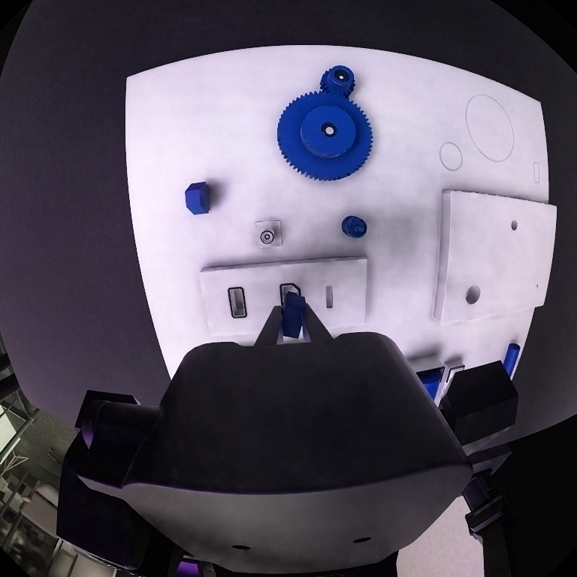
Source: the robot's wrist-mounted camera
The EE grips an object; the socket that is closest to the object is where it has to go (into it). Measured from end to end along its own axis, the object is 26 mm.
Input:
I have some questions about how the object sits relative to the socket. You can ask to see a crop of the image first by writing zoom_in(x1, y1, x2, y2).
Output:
zoom_in(240, 260, 340, 360)
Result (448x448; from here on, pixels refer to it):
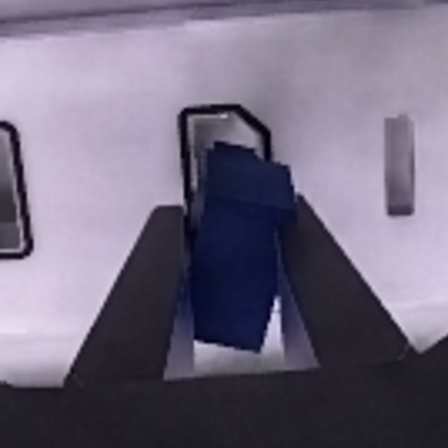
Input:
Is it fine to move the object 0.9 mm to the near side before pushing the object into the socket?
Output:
Yes. It's already straight, so go ahead.
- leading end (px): (227, 196)
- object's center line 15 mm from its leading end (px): (231, 239)
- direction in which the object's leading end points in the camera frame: [-0.02, -0.34, 0.94]
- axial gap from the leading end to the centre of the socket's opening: 6.8 mm
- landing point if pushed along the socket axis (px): (226, 180)
